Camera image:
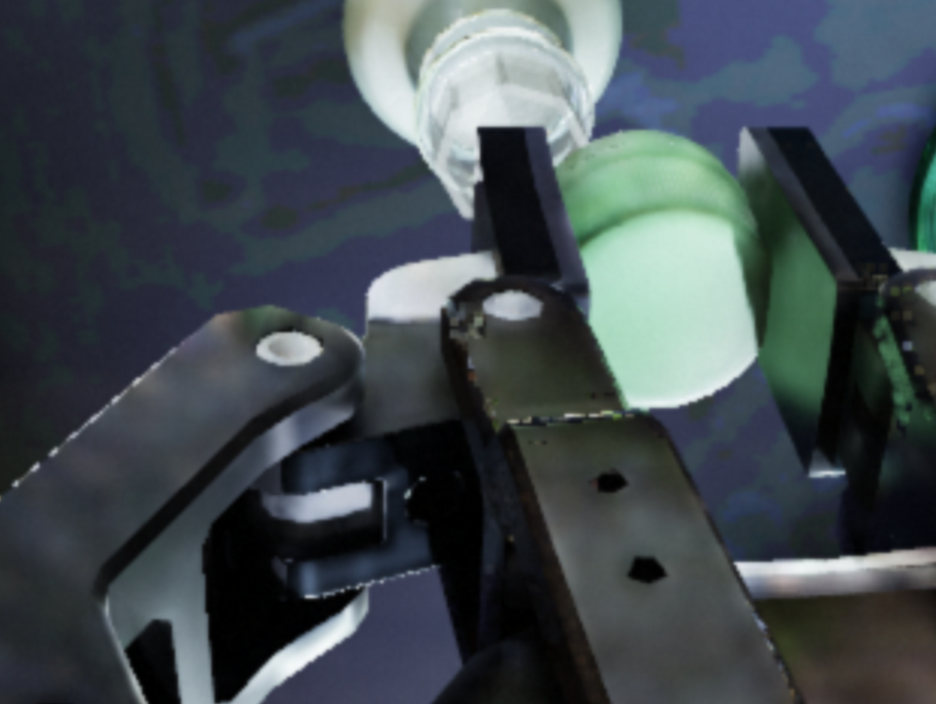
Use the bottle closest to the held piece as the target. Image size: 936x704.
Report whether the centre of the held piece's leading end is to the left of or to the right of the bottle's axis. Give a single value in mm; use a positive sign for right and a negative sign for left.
11.5
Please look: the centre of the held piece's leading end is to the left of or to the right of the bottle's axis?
right
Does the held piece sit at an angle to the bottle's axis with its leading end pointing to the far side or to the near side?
near side
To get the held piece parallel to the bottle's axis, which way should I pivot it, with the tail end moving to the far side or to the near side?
near side
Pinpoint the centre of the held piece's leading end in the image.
(635, 230)
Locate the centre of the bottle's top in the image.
(513, 158)
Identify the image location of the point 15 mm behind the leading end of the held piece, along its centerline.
(657, 295)
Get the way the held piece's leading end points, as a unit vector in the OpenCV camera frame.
[-0.04, -0.37, 0.93]
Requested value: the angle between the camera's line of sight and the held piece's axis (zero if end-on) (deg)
28.6°
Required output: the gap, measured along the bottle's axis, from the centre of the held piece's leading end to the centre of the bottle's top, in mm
30.1 mm
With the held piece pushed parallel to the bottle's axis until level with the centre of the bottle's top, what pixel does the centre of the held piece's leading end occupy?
(600, 143)
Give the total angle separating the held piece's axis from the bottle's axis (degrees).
4.6°
